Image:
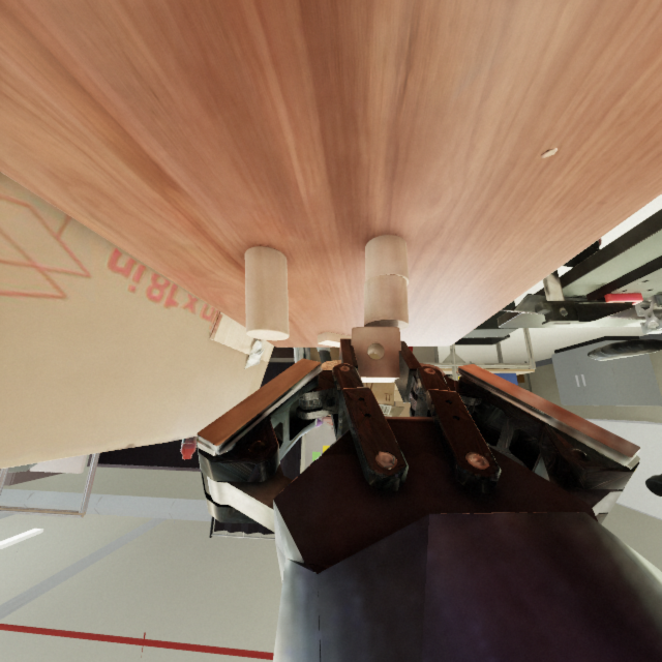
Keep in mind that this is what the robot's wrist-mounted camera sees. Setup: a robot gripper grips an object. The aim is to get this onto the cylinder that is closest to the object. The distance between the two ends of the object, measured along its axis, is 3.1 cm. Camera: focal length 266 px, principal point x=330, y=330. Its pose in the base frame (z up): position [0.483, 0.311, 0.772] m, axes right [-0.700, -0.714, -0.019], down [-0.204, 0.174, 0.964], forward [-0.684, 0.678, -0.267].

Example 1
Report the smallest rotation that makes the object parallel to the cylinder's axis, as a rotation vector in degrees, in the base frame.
[0, -1, 0]
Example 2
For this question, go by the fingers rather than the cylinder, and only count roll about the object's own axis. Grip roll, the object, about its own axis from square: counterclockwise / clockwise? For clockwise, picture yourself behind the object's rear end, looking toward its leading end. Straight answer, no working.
counterclockwise
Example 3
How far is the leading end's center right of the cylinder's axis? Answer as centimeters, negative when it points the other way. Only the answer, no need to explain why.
-0.8
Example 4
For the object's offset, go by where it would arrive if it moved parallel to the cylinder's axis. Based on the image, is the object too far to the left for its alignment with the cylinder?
Yes
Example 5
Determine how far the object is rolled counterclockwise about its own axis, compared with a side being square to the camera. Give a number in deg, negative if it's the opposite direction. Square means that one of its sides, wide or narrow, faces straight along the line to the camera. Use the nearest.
-4
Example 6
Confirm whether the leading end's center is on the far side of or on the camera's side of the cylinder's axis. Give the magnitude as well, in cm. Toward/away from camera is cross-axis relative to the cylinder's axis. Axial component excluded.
Hard to tell from this view: probably between 0.5 cm to the camera's side and 0.6 cm to the far side. I'd look again from closer, or from another side.
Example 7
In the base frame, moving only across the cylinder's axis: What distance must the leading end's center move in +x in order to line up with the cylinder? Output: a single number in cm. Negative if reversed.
-0.4
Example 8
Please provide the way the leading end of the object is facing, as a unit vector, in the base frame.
[-0.02, 0.01, -1.00]
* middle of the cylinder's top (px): x=386, y=326
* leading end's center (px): x=374, y=333
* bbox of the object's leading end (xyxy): [351, 326, 400, 338]
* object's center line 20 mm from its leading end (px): x=374, y=363
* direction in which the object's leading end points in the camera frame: [0.03, -0.96, 0.28]
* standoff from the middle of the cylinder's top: 0.4 cm
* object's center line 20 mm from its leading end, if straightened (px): x=374, y=363
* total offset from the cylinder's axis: 0.8 cm
